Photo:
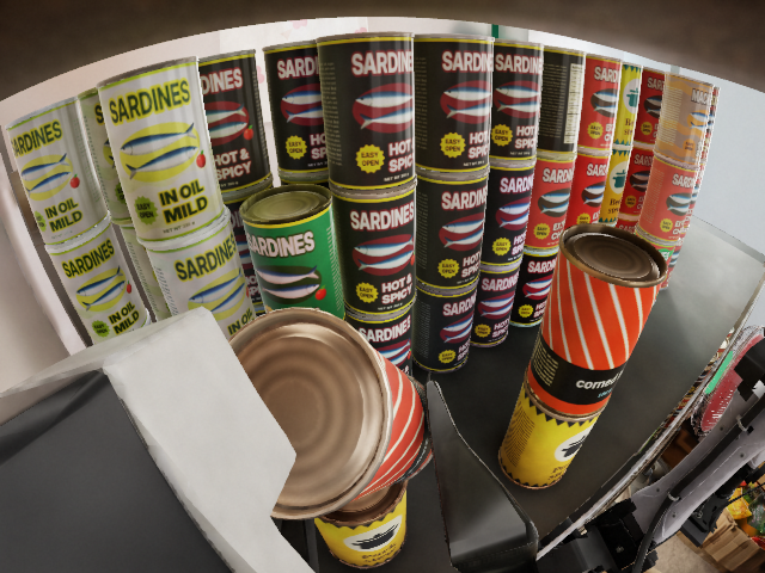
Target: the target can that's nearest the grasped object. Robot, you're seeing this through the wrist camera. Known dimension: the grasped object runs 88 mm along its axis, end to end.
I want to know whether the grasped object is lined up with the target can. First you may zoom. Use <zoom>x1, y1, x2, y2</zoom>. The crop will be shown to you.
<zoom>150, 153, 570, 573</zoom>
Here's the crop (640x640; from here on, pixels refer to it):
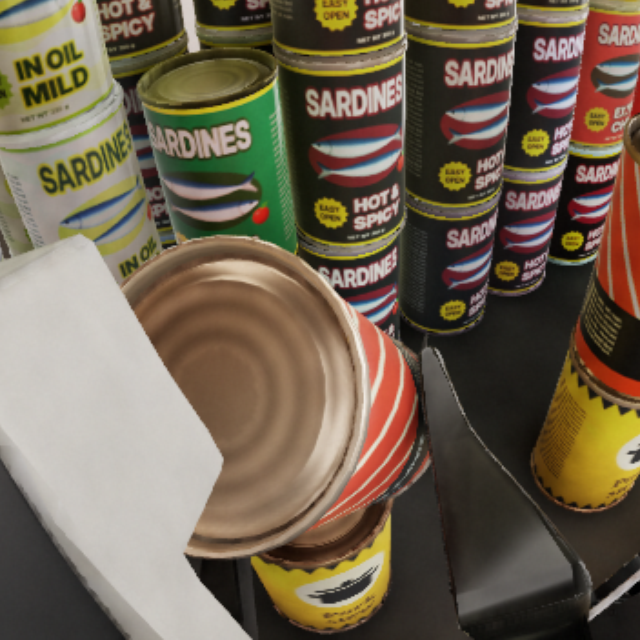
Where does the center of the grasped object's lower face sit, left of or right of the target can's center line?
right
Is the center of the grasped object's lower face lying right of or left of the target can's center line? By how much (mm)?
right, 16.8 mm
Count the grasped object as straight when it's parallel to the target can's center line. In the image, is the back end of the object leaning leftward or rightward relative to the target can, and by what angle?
Leftward, 18°
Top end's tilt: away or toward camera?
toward
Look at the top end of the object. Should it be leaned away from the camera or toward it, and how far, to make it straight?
Away from the camera, 30 degrees
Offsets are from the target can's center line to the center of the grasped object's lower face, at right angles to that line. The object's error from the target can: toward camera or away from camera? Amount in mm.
Away from camera, 10.7 mm.
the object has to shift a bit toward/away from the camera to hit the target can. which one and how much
toward, 10.7 mm
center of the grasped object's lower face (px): [352, 418]
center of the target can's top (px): [305, 487]
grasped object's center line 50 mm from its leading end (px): [289, 409]
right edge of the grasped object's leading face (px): [441, 401]
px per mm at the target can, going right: 3.3
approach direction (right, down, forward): [0.04, 0.82, 0.57]
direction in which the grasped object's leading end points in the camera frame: [0.27, 0.38, 0.89]
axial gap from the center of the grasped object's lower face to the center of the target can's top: 19.1 mm
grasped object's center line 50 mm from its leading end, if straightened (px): [342, 297]
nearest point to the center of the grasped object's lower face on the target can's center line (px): [298, 456]
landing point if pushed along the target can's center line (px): [354, 451]
